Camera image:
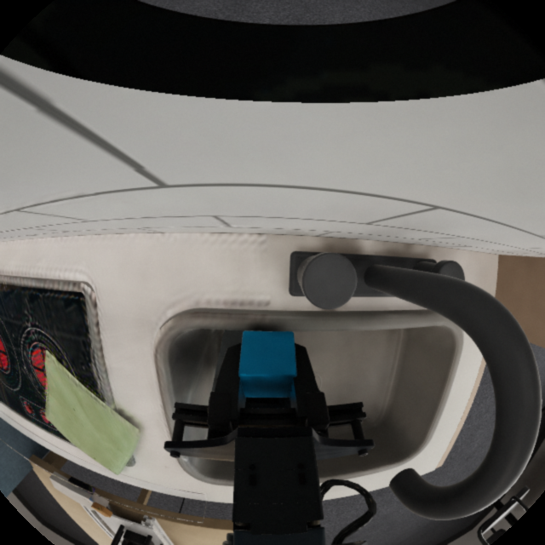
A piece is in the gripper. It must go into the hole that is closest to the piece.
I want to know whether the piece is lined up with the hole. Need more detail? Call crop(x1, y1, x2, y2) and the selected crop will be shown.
crop(210, 330, 340, 460)
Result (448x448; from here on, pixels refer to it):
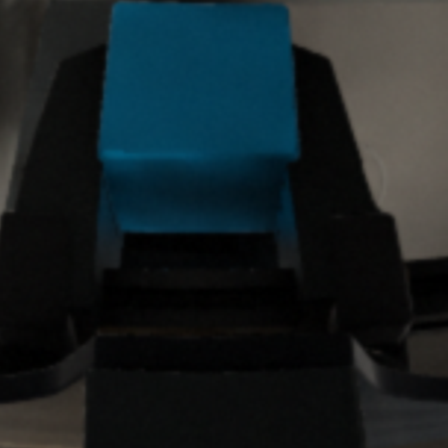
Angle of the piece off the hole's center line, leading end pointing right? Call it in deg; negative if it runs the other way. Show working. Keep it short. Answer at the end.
Leading end at x=195, y=161
20 mm back along its center line: x=200, y=106
If it were straight, that would be at x=202, y=97
The difference has a component of 1.2 px left
At about 5.99 px/mm, that's 1.2 / 5.99 = 0.2 mm
Its rear end leans asin(0.2 / 20) = 1° that way, so its leading end points right
=> 1
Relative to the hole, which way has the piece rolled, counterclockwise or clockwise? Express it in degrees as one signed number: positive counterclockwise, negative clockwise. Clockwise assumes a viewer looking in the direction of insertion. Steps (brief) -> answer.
Across its leading end, its midline runs from x=113, y=157 to x=276, y=162
Matched to the hole, that would run from x=113, y=156 to x=276, y=163
So it's rolled about 1° counterclockwise
=> 1
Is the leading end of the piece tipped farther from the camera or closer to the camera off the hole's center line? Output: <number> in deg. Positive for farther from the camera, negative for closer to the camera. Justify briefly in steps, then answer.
Leading end at x=195, y=161
20 mm back along its center line: x=200, y=106
If it were straight, that would be at x=202, y=97
The difference has a component of 9.3 px closer to the camera
At about 4.65 px/mm, that's 9.3 / 4.65 = 2.0 mm
Its rear end leans asin(2.0 / 20) = 6° that way, so its leading end points farther from the camera
=> 6
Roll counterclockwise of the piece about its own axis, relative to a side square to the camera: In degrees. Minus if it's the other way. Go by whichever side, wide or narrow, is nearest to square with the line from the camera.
4
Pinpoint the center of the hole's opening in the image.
x=157, y=174
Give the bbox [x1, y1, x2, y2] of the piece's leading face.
[107, 88, 280, 237]
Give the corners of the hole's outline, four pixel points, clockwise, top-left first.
x=79, y=97, x=244, y=108, x=247, y=256, x=57, y=244
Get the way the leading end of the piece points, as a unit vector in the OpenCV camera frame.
[-0.06, 0.79, 0.61]
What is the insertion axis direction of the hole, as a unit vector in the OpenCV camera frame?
[-0.08, 0.85, 0.53]
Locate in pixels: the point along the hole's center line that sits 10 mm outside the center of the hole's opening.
x=158, y=145
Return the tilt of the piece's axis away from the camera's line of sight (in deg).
28
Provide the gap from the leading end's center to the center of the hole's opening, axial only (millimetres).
6.4
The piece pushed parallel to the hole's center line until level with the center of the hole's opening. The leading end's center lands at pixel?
x=193, y=178
